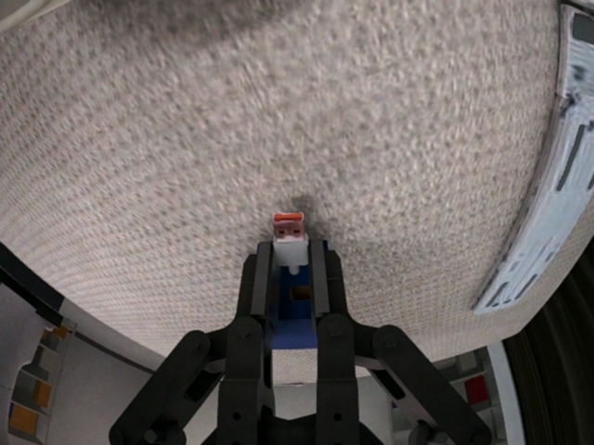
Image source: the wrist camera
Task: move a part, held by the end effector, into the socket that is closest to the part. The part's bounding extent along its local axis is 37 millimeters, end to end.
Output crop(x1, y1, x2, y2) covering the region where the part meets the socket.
crop(250, 190, 380, 320)
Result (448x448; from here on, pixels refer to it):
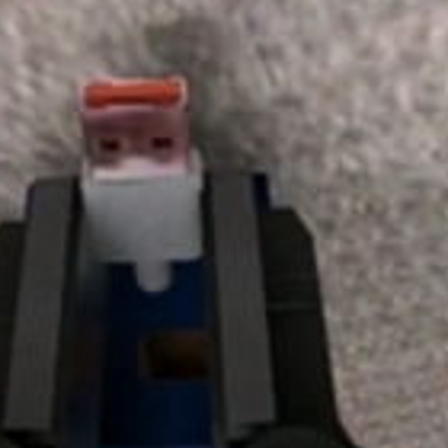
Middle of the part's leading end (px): x=154, y=278
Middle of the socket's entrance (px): x=198, y=355
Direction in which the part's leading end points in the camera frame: [0.06, 0.70, 0.71]
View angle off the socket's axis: 30°
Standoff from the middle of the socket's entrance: 6.6 mm
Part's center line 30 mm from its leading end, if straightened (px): x=140, y=135

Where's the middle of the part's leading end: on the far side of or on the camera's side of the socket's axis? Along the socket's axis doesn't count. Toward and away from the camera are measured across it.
Far side

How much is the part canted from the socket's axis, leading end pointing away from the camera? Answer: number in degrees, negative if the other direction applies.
0
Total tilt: 1°
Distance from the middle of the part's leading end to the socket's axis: 10.9 mm
